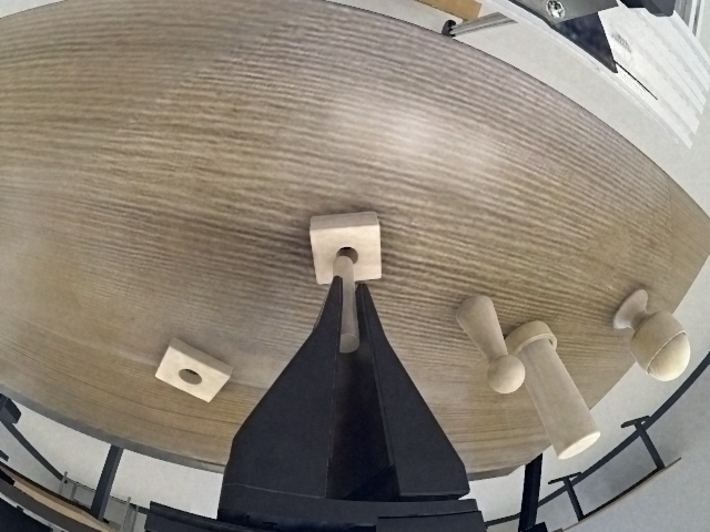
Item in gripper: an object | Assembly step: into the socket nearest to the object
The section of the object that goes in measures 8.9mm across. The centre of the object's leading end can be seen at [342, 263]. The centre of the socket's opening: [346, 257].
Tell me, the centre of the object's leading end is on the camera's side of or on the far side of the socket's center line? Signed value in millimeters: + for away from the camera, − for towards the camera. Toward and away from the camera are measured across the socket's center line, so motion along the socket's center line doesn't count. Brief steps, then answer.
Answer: Leading end at [342, 263], socket at [346, 257]
Gap along the axis ≈ 2.5 mm
Pushed straight in, it lands at [342, 260]
Its miss has a component of 3.3 px away from the camera
Scale that way ≈ 1.91 px/mm
Offset = 3.3 / 1.91 = 1.7 mm
=> 1.7
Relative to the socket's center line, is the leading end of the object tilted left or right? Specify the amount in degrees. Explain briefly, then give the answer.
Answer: Leading end at [342, 263]
30 mm back along its center line: [344, 307]
If it were straight, that would be at [346, 307]
The difference has a component of 1.1 px left
At about 2.73 px/mm, that's 1.1 / 2.73 = 0.4 mm
Its back end leans asin(0.4 / 30) = 1° that way, so its leading end points right
=> right, 1°
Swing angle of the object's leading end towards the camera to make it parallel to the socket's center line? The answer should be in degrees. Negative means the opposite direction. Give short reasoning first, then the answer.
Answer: Leading end at [342, 263]
30 mm back along its center line: [344, 307]
If it were straight, that would be at [346, 307]
The difference has a component of 0.2 px away from the camera
At about 2.08 px/mm, that's 0.2 / 2.08 = 0.1 mm
Its back end leans asin(0.1 / 30) = 0° that way
=> 0
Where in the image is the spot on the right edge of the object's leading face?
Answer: [352, 262]
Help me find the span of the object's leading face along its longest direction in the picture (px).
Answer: 20 px
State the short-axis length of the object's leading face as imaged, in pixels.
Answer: 17 px
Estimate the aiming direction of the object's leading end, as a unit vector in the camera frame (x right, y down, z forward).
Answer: [-0.05, -0.54, 0.84]
